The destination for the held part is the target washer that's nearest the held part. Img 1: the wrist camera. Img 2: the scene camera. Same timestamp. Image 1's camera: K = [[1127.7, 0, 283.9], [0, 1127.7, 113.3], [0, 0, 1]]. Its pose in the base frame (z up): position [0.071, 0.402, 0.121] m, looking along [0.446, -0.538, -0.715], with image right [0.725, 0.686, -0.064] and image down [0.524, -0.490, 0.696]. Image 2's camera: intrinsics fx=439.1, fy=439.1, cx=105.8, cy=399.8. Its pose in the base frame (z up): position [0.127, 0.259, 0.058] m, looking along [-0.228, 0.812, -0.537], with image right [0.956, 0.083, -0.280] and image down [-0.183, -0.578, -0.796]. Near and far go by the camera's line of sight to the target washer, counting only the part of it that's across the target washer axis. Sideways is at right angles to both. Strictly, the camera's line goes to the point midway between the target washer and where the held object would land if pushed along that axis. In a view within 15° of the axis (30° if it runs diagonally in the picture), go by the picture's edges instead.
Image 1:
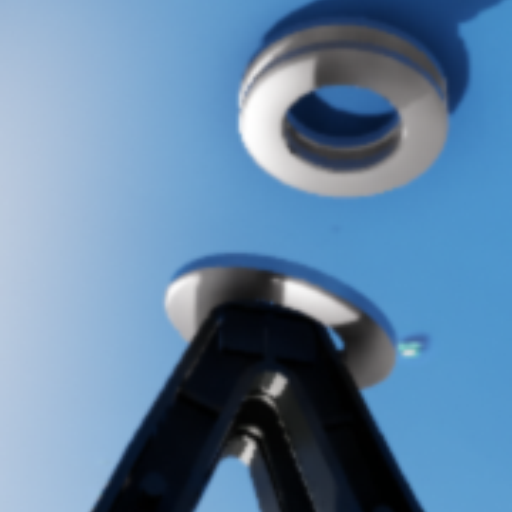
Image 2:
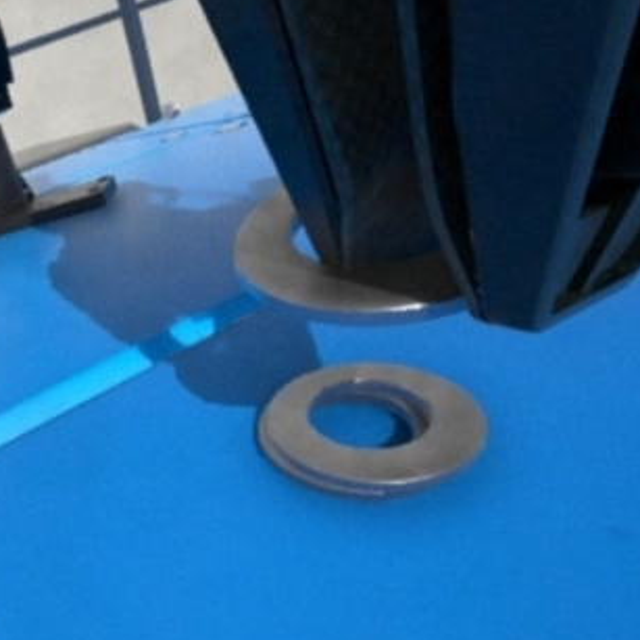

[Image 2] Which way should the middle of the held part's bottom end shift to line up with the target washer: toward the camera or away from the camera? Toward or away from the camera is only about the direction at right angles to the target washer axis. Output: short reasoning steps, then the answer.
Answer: Image 2: leading end at [375, 236], target washer at [365, 410]
Image 1: leading end at [282, 319], target washer at [343, 131]
Let g be the gap along the axis, d the offset away from image 2's camera, and s the offset to the right in image 2
s ≈ 0.2 mm
In image 2 it looks 19.4 mm out along the axis: 0.78 g + 0.62 d = 19.4
In image 1 it looks -6.8 mm across the axis (right is positive): 0.91 d + 0.42 s = -6.8
Solving: g = 30.9 mm, d = -7.6 mm
Answer: Away
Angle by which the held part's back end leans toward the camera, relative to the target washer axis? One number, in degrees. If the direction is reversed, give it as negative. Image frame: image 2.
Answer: 13
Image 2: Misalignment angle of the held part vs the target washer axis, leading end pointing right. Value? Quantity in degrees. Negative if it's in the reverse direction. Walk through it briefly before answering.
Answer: Leading end at [375, 236]
10 mm back along its center line: [383, 143]
If it were straight, that would be at [380, 135]
The difference has a component of 3.1 px right
At about 12.44 px/mm, that's 3.1 / 12.44 = 0.2 mm
Its back end leans asin(0.2 / 10) = 1° that way, so its leading end points left
Answer: -1
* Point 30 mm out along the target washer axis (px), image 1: [336, 301]
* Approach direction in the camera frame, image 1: [0.06, -0.70, 0.71]
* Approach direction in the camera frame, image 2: [0.28, 0.80, 0.54]
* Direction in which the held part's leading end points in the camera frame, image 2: [0.35, 0.63, 0.69]
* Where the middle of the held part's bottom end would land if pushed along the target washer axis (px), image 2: [365, 442]
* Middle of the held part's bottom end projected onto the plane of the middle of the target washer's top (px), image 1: [296, 145]
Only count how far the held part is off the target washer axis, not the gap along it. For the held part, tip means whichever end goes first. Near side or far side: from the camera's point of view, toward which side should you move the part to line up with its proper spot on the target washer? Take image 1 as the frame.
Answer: Near side
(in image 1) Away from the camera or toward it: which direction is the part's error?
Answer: Away from the camera.
